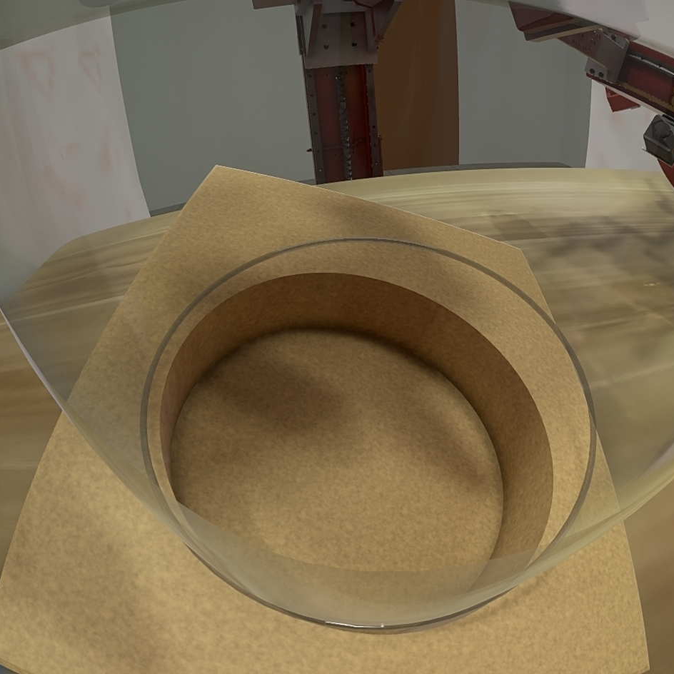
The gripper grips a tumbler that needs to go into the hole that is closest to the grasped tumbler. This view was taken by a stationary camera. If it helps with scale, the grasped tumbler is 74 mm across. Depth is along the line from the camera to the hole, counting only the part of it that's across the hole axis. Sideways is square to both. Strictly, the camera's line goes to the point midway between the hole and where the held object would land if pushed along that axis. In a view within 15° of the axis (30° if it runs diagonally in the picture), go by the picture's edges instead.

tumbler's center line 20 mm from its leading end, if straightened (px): (426, 278)
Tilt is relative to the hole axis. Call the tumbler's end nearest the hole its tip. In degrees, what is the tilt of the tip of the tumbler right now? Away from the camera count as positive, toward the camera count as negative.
+8°
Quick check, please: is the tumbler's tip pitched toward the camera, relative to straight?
No
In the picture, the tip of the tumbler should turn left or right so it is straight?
left
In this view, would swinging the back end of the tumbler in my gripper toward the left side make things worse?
Yes
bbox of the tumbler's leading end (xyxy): [141, 240, 594, 627]
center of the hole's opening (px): (382, 412)
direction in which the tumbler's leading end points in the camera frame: [-0.03, 0.68, 0.73]
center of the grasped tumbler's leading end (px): (375, 376)
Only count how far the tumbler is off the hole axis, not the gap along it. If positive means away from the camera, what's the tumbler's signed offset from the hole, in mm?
-2.6 mm
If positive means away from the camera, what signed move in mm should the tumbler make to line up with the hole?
+2.6 mm
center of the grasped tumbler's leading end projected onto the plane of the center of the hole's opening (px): (356, 411)
